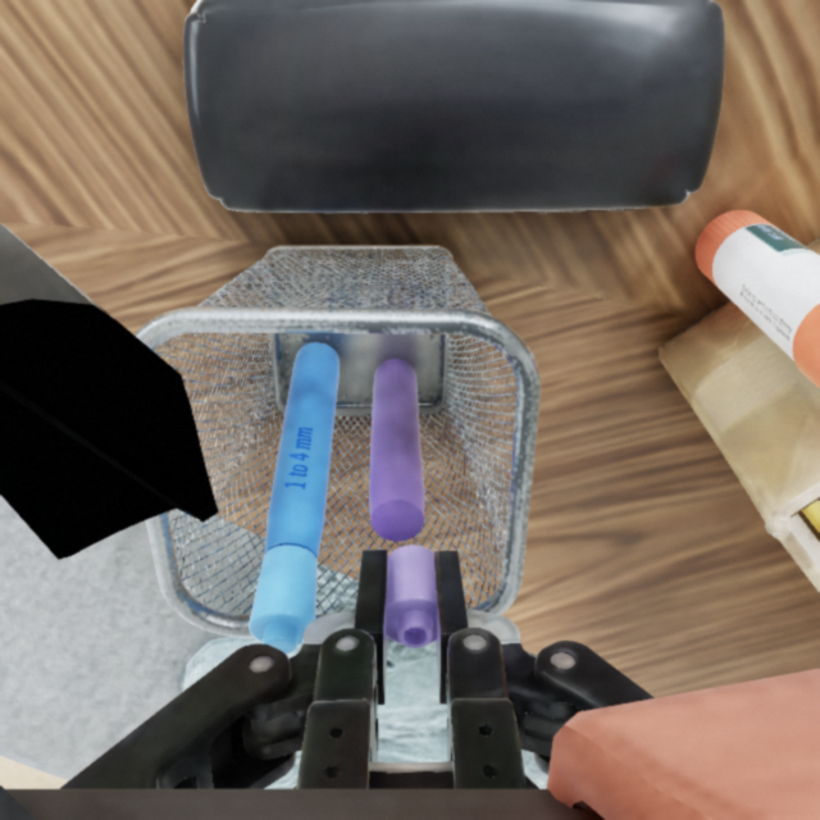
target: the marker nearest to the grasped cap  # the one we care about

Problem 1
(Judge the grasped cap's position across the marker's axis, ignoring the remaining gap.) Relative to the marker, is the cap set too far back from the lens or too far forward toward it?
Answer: Too far back from the lens, 6.9 mm.
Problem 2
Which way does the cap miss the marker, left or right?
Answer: right
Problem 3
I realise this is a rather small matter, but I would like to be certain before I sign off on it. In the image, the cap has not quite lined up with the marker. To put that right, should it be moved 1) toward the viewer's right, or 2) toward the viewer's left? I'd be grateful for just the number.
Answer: 2
